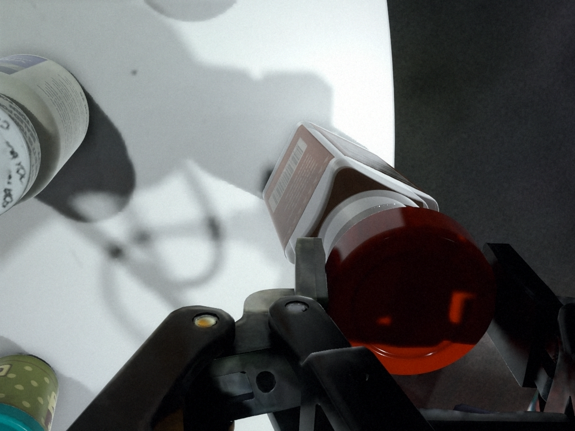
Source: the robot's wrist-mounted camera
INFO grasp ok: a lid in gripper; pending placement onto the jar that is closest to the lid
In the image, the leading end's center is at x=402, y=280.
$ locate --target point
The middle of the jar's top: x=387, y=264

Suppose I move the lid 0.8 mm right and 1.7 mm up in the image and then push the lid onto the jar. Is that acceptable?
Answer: Not yet. That move goes the wrong way. Swing the lid's tail end 8° right and 4° up in the image, pivoting on its leading end. Move the lid 0.8 mm right and 1.7 mm down in the image. Then slide it straight on.
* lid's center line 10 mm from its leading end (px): x=409, y=298
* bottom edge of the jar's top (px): x=384, y=321
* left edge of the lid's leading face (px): x=322, y=280
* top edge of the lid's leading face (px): x=408, y=205
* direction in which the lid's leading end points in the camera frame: [-0.01, -0.38, 0.93]
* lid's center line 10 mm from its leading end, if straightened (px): x=414, y=296
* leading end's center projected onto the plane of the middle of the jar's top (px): x=385, y=259
